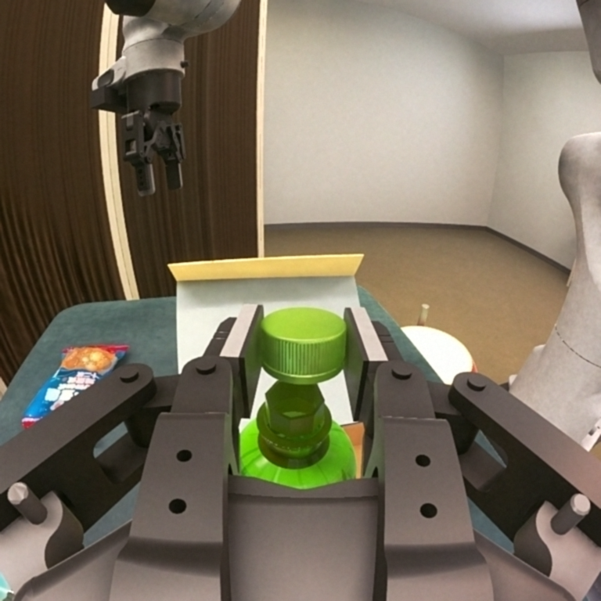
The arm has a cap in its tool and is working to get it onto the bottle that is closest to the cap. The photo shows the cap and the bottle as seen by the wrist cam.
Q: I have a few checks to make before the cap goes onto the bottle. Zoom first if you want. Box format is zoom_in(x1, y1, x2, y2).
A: zoom_in(220, 300, 390, 470)
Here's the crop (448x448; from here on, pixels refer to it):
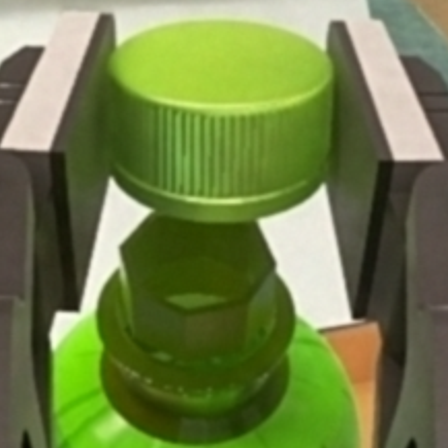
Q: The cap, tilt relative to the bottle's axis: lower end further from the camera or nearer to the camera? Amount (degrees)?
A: nearer, 10°
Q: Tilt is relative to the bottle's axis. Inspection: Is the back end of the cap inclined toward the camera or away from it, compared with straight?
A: The back end is inclined 10° away from the camera.
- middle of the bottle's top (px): [197, 255]
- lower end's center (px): [218, 160]
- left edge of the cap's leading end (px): [109, 157]
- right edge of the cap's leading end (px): [327, 162]
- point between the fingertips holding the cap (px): [219, 100]
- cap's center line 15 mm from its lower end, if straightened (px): [221, 71]
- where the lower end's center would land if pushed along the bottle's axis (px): [214, 263]
